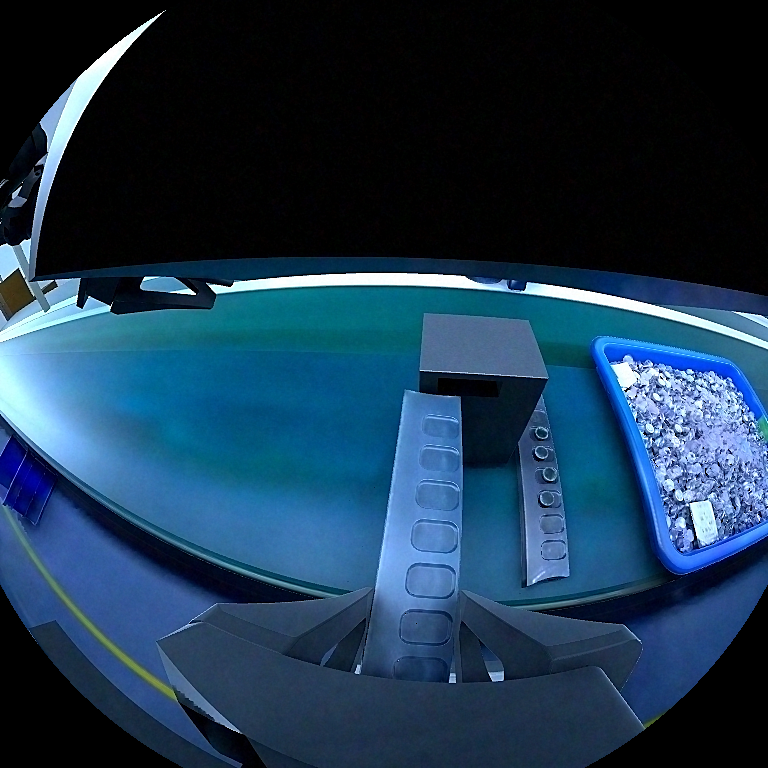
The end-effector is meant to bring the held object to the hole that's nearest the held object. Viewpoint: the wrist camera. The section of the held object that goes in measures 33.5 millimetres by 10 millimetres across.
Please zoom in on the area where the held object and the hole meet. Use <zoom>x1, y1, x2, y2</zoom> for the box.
<zoom>290, 340, 610, 660</zoom>
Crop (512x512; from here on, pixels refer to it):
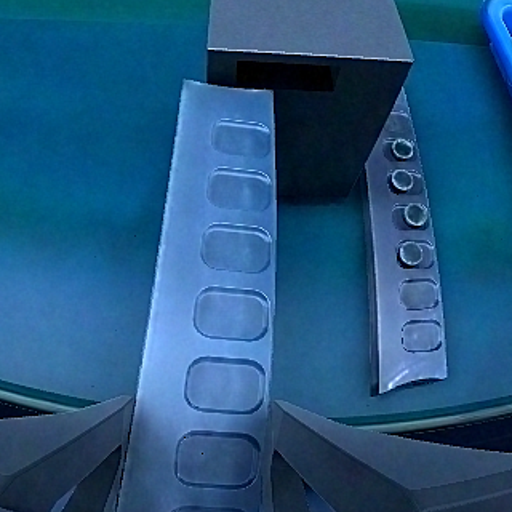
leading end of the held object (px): [226, 92]
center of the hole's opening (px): [287, 76]
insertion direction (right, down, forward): [0.14, -0.72, 0.67]
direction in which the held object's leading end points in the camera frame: [0.14, -0.70, 0.70]
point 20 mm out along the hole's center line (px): [289, 121]
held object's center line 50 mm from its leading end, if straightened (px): [218, 214]
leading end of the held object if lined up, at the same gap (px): [287, 78]
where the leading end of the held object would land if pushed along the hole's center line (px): [226, 91]

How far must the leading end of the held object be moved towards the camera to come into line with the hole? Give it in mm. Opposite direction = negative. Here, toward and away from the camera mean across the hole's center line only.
7.8

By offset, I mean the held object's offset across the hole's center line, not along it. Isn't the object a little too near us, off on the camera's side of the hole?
No

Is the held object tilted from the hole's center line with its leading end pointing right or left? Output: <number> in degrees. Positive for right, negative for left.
0

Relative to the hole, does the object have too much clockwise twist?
Yes.

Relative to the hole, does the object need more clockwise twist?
No.

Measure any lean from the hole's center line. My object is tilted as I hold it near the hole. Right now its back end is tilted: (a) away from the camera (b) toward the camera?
b

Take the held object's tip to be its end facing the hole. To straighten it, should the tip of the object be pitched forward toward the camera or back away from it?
The tip should be pitched forward toward the camera.
